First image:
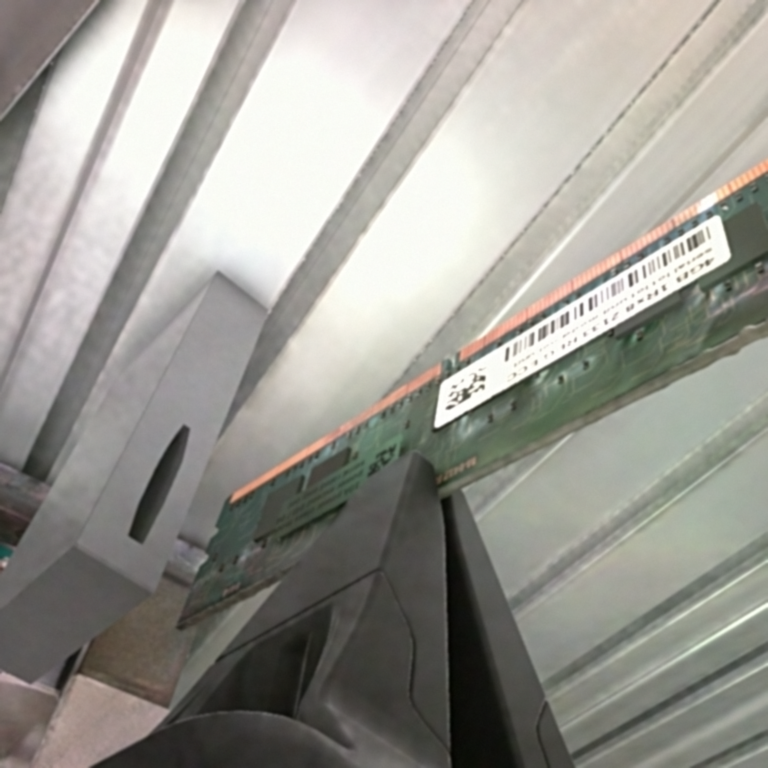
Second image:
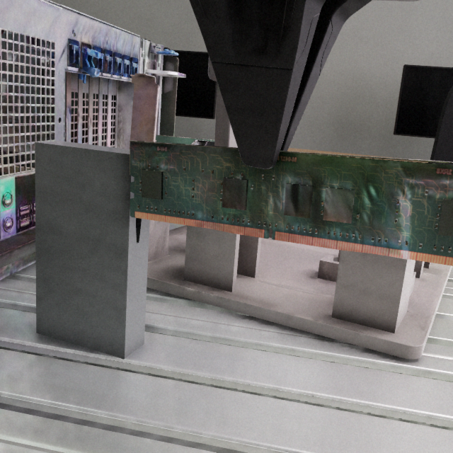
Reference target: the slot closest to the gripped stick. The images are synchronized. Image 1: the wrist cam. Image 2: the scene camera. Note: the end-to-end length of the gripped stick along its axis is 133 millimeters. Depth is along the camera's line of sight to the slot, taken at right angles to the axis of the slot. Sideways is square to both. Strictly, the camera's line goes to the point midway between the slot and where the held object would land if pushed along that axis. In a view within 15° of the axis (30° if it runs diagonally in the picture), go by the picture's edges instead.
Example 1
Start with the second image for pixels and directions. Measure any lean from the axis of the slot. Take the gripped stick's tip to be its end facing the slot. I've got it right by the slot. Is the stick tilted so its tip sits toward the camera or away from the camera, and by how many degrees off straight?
Tip away from the camera, 4°
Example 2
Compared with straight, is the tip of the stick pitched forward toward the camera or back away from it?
The tip is pitched back away from the camera.
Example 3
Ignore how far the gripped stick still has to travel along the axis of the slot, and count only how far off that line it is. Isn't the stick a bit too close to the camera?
Yes
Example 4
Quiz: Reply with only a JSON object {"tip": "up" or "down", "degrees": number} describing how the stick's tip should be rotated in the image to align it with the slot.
{"tip": "up", "degrees": 2}
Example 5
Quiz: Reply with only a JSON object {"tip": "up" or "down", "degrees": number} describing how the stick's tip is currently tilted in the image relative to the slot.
{"tip": "down", "degrees": 2}
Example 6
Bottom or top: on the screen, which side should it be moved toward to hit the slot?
bottom
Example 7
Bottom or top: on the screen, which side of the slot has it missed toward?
top
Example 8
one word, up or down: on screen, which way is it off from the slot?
up
